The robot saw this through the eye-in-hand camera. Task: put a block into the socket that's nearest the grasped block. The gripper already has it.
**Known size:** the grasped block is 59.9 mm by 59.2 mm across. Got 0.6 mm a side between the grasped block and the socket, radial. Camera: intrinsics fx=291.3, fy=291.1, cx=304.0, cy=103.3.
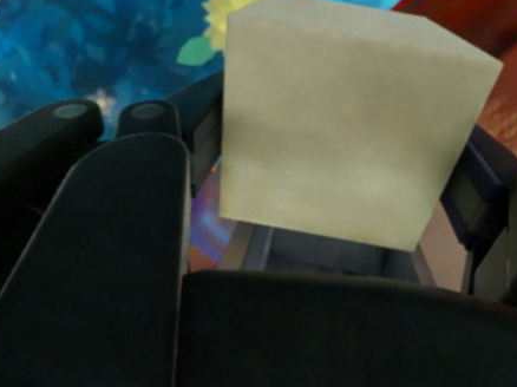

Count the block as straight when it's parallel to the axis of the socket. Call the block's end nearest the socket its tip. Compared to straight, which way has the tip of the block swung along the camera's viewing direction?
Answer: Away from the camera

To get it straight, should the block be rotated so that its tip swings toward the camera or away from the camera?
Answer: Toward the camera

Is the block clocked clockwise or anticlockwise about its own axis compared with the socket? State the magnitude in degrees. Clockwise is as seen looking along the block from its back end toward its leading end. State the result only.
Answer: Anticlockwise, 1.3 degrees

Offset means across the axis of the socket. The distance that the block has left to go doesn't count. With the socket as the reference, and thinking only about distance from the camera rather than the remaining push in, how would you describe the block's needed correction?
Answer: Closer to the camera

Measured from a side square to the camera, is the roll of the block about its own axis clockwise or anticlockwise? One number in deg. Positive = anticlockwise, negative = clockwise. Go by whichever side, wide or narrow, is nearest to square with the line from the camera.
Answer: 6.0
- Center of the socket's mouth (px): (341, 254)
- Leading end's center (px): (319, 172)
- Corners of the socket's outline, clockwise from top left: (279, 196), (398, 221), (444, 351), (247, 307)
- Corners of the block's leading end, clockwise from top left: (261, 121), (383, 143), (413, 253), (218, 217)
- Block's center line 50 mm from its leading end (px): (348, 49)
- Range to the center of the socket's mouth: 13.3 cm
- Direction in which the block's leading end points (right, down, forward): [-0.16, 0.88, 0.44]
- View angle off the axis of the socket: 49.5 degrees
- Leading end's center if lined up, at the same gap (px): (359, 186)
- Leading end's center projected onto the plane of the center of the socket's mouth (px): (304, 238)
